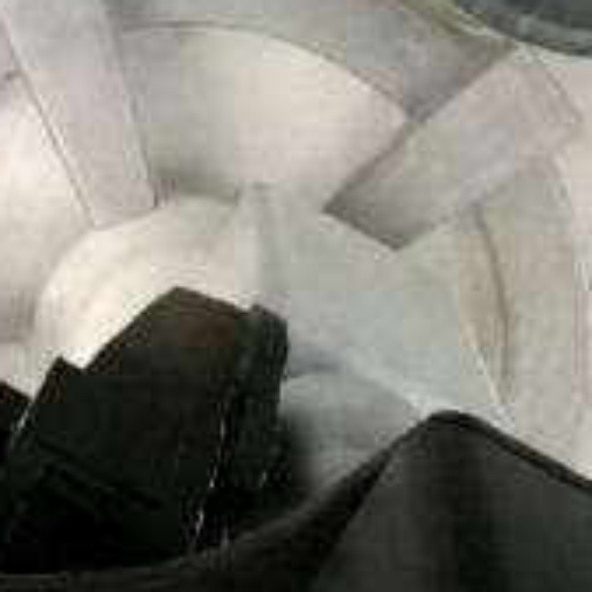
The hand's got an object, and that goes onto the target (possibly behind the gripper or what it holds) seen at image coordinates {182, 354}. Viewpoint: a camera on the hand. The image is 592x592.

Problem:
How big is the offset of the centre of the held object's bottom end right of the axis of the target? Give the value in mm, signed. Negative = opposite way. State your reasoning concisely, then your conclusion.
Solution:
Leading end at [300, 332], target at [182, 354]
Gap along the axis ≈ 16.2 mm
Pushed straight on, it lands at [297, 308]
Its miss has a component of 115.1 px right
Scale that way ≈ 6.47 px/mm
Offset = 115.1 / 6.47 = 17.8 mm
Answer: 17.8

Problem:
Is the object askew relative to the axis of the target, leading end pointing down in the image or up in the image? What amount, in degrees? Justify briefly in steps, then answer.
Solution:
Leading end at [300, 332]
50 mm back along its center line: [325, 473]
If it were straight, that would be at [311, 439]
The difference has a component of 35.1 px down in the image
At about 9.58 px/mm, that's 35.1 / 9.58 = 3.7 mm
Its tail end leans asin(3.7 / 50) = 4° that way, so its leading end points up in the image
Answer: up, 4 degrees

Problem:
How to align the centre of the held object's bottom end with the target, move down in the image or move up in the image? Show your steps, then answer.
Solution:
Leading end at [300, 332], target at [182, 354]
Gap along the axis ≈ 16.2 mm
Pushed straight on, it lands at [297, 308]
Its miss has a component of 45.4 px up in the image
Scale that way ≈ 6.48 px/mm
Offset = 45.4 / 6.48 = 7.0 mm
Answer: down

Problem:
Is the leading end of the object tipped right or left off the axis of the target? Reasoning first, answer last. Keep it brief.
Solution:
Leading end at [300, 332]
50 mm back along its center line: [325, 473]
If it were straight, that would be at [311, 439]
The difference has a component of 13.7 px right
At about 9.55 px/mm, that's 13.7 / 9.55 = 1.4 mm
Its tail end leans asin(1.4 / 50) = 2° that way, so its leading end points left
Answer: left

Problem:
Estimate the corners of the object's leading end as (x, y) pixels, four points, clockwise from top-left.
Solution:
[255, 173], [459, 286], [344, 487], [139, 378]

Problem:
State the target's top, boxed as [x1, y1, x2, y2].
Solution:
[68, 239, 296, 469]

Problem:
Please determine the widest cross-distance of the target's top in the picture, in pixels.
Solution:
231 px

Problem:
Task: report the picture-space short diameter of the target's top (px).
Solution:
226 px

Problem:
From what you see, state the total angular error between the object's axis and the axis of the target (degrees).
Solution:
5 degrees
